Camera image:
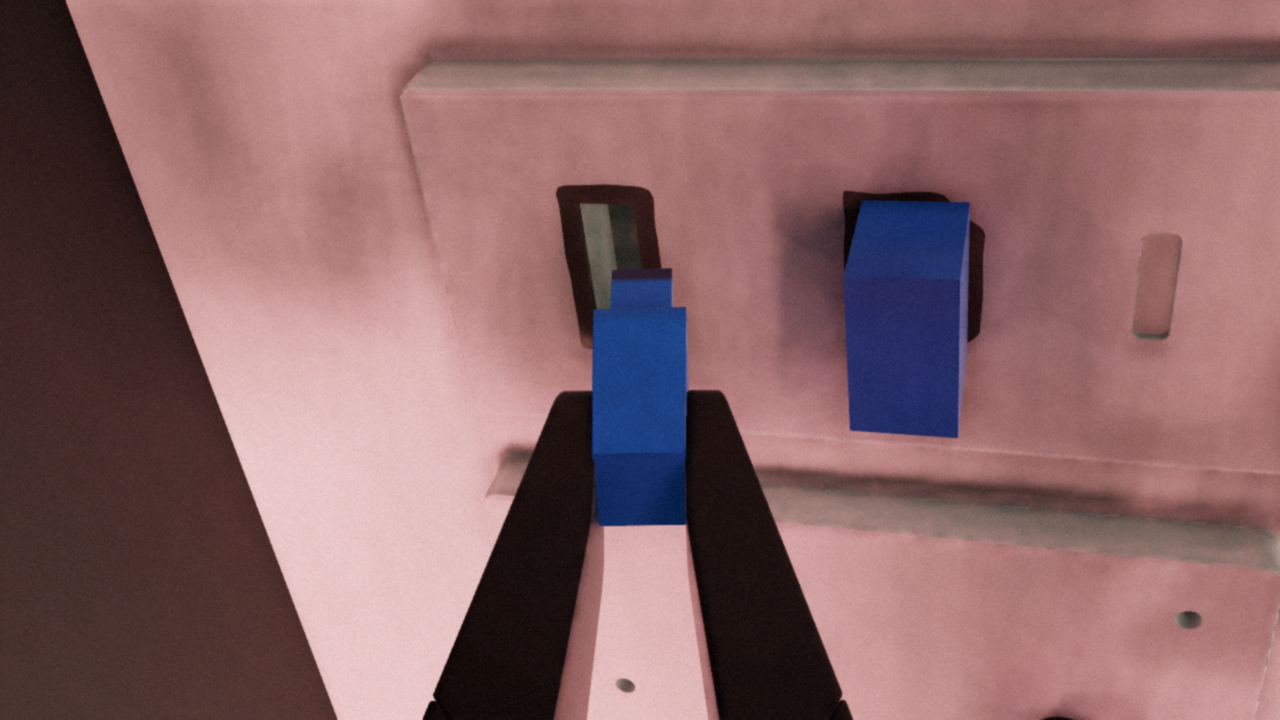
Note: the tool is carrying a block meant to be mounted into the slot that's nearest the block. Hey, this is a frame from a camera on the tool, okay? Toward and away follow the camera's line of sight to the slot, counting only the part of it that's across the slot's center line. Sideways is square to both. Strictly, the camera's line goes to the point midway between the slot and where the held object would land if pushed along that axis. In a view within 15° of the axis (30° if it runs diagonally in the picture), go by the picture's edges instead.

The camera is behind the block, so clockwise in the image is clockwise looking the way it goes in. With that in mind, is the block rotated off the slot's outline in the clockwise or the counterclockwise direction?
It's rotated off in the clockwise direction.
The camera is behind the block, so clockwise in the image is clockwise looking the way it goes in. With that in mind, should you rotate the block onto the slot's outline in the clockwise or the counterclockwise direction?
Rotate it in the counterclockwise direction.
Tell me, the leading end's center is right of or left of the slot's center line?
right
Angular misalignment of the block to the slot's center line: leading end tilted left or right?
left
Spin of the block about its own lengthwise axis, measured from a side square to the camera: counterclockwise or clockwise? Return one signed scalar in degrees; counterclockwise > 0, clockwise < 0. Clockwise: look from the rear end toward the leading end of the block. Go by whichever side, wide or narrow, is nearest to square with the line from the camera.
4
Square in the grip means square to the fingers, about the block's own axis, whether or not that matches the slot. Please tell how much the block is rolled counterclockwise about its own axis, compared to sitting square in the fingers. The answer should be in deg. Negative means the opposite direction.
1
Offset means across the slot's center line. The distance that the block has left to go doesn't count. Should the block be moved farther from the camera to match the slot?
Yes
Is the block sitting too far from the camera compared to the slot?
No
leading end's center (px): [645, 336]
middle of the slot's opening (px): [615, 271]
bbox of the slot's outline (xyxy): [576, 202, 652, 335]
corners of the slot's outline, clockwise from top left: [576, 202], [634, 204], [652, 335], [597, 332]
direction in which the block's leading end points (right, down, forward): [0.02, -0.60, 0.80]
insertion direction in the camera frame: [0.27, -0.58, 0.77]
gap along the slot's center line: 16.6 mm
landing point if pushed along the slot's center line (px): [681, 261]
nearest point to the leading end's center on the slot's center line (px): [575, 345]
